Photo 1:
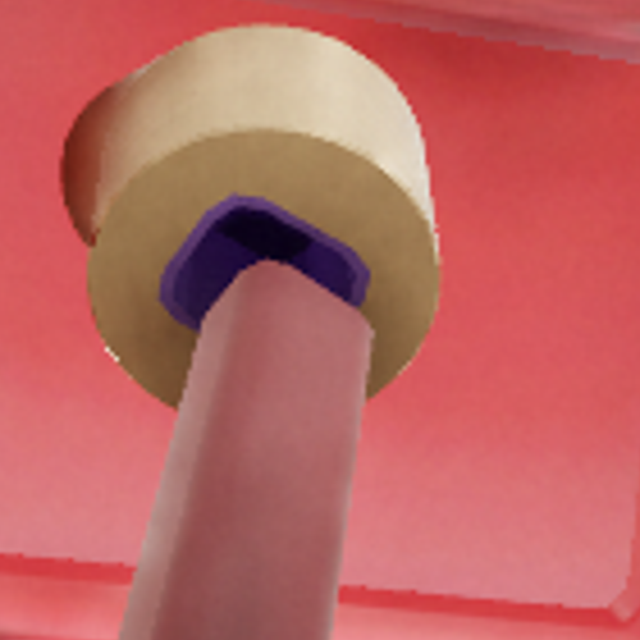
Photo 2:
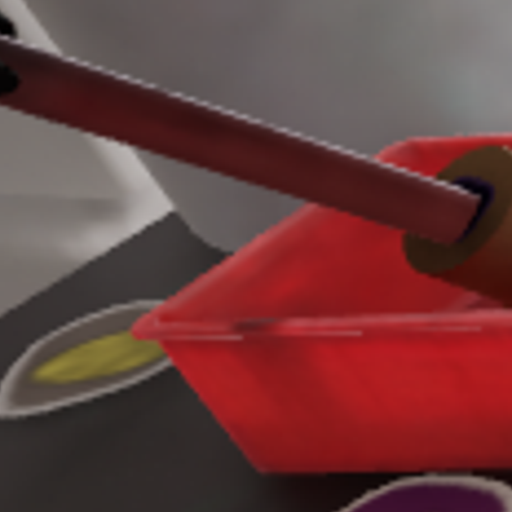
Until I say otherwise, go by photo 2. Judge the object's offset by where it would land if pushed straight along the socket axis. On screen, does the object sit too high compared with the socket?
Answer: No

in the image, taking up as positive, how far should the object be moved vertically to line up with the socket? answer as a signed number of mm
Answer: +2 mm

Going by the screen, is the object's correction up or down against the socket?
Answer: The correction is up on the screen.

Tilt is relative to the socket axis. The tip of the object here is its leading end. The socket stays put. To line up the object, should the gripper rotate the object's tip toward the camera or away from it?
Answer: Rotate the tip 6° away from the camera.

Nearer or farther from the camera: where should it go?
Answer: farther

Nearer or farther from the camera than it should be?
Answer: nearer

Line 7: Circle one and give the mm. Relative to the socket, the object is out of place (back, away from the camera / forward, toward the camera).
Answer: Forward, toward the camera, 4 mm

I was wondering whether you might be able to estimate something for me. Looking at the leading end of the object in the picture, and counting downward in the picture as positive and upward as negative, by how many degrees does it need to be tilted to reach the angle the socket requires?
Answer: +3°
